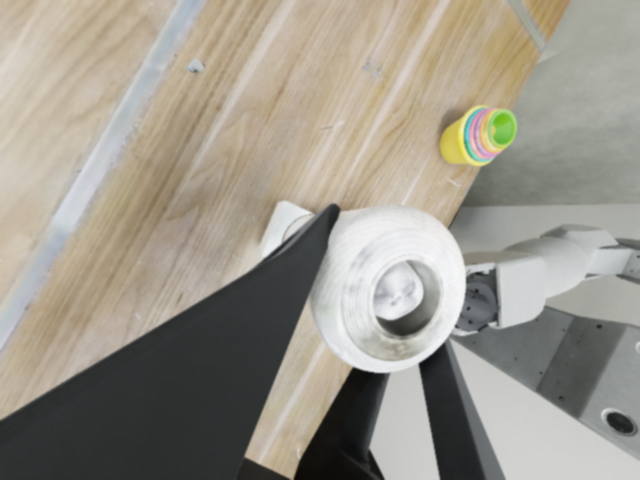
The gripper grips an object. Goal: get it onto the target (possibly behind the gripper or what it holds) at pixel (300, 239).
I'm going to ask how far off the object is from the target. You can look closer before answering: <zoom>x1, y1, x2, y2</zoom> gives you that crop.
<zoom>160, 60, 510, 410</zoom>
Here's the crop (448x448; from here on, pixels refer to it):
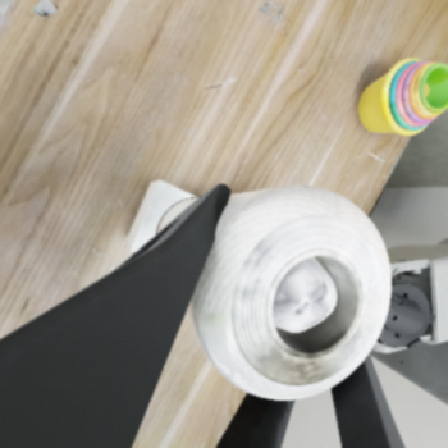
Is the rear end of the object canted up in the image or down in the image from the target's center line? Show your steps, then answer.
Leading end at (197, 239)
50 mm back along its center line: (227, 255)
If it were straight, that would be at (233, 260)
The difference has a component of 4.8 px up in the image
At about 2.49 px/mm, that's 4.8 / 2.49 = 1.9 mm
Its rear end leans asin(1.9 / 50) = 2° that way, so its leading end points down in the image
Answer: up
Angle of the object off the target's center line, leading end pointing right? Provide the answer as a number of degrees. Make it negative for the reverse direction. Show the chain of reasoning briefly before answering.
Leading end at (197, 239)
50 mm back along its center line: (227, 255)
If it were straight, that would be at (233, 260)
The difference has a component of 5.7 px left
At about 2.36 px/mm, that's 5.7 / 2.36 = 2.4 mm
Its rear end leans asin(2.4 / 50) = 3° that way, so its leading end points right
Answer: 3
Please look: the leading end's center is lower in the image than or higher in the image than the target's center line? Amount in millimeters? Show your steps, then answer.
Leading end at (197, 239), target at (179, 229)
Gap along the axis ≈ 88.3 mm
Pushed straight on, it lands at (169, 222)
Its miss has a component of 7.3 px up in the image
Scale that way ≈ 1.13 px/mm
Offset = 7.3 / 1.13 = 6.5 mm
Answer: higher, 6.5 mm
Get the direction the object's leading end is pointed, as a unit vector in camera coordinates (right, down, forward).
[-0.26, -0.10, 0.96]
